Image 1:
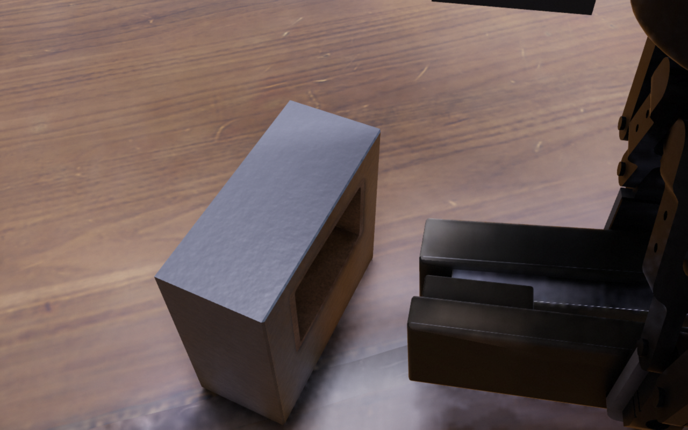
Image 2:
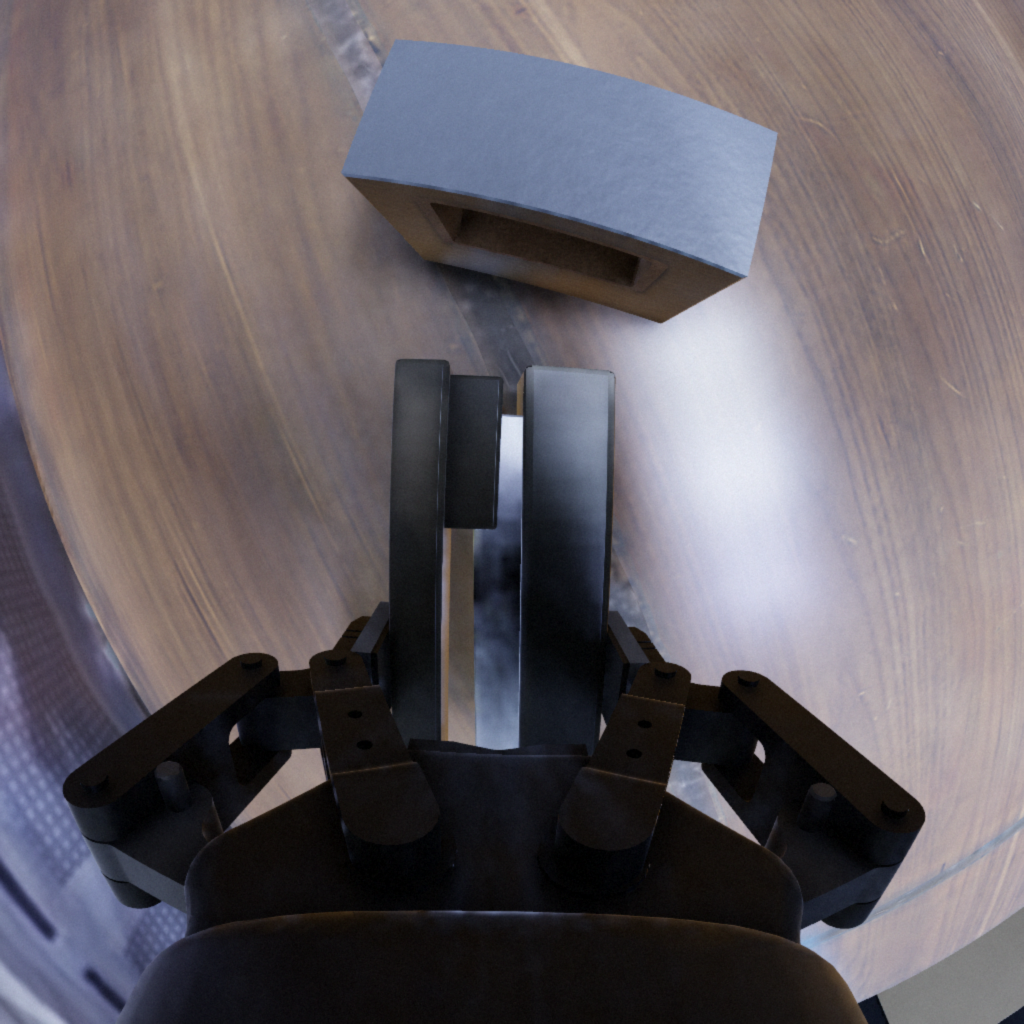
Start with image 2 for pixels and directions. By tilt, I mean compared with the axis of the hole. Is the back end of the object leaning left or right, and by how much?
Right, 12.8°

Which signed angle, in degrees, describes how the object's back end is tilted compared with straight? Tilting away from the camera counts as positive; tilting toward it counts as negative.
-7.4°
